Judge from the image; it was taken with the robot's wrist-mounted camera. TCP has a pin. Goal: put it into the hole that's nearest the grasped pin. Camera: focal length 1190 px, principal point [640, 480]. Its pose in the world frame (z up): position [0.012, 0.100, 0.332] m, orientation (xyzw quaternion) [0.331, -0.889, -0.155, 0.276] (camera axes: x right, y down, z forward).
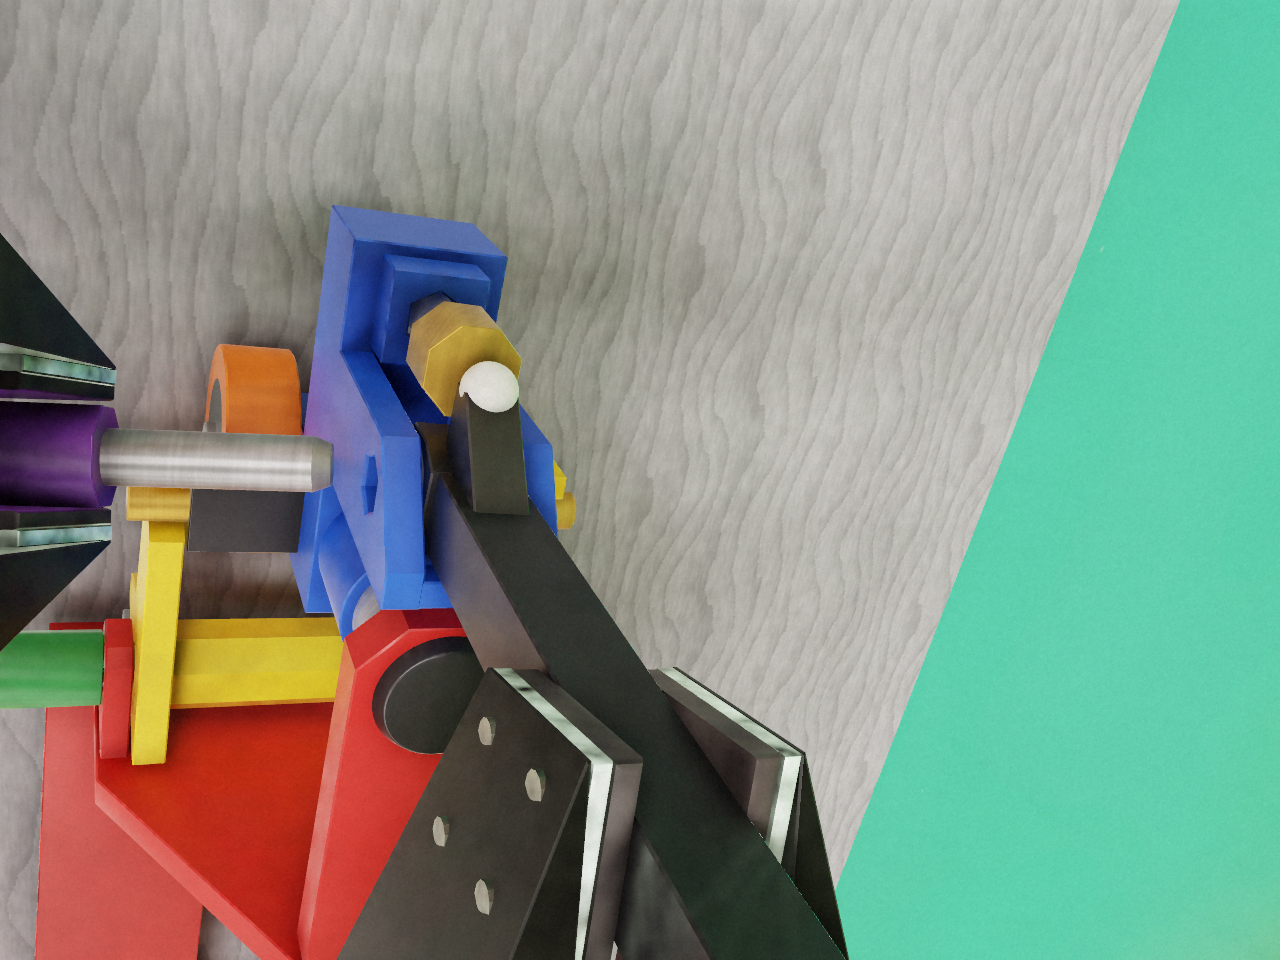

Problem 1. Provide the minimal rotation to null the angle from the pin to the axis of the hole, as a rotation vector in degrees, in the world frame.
[7, -12, -8]
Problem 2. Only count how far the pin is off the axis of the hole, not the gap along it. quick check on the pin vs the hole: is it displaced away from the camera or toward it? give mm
toward the camera, 2.5 mm
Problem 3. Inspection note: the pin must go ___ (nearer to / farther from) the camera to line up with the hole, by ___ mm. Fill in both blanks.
Farther from, 2.5 mm
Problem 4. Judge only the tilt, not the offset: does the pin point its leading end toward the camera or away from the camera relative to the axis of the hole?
toward
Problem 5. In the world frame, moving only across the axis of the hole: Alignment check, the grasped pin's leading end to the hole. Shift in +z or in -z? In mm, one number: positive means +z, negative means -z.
-1.1
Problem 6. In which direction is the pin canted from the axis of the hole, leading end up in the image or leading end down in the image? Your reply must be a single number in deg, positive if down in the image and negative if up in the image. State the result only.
-1
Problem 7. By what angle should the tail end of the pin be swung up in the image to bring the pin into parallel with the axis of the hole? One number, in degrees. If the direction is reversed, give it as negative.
1
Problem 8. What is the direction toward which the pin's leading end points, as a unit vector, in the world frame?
[-0.74, -0.62, 0.26]
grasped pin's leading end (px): [332, 464]
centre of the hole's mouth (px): [369, 483]
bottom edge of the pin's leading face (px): [331, 489]
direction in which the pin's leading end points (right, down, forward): [0.99, 0.03, 0.17]
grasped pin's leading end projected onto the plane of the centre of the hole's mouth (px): [374, 466]
